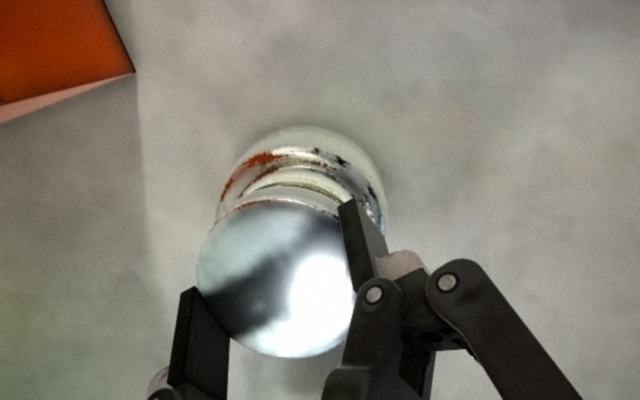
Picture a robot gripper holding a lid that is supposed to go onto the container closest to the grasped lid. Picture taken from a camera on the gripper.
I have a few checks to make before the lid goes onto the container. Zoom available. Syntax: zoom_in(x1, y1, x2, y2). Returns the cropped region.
zoom_in(190, 100, 460, 370)
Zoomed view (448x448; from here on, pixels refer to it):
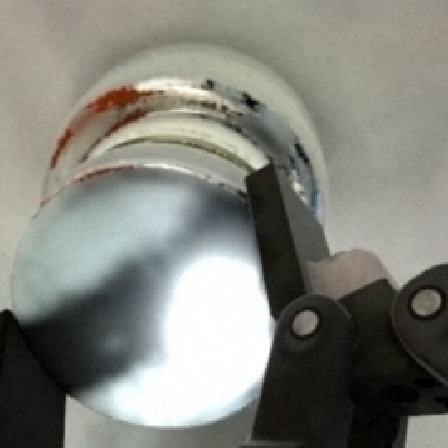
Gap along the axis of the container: 18.9 mm
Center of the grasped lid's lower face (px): (164, 276)
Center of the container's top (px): (171, 249)
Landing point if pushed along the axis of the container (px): (174, 241)

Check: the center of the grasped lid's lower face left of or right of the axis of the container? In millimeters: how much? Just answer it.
Right, 0.2 mm

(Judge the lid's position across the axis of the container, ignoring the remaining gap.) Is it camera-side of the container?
Yes.

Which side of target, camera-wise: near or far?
Near.
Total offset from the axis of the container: 2.4 mm
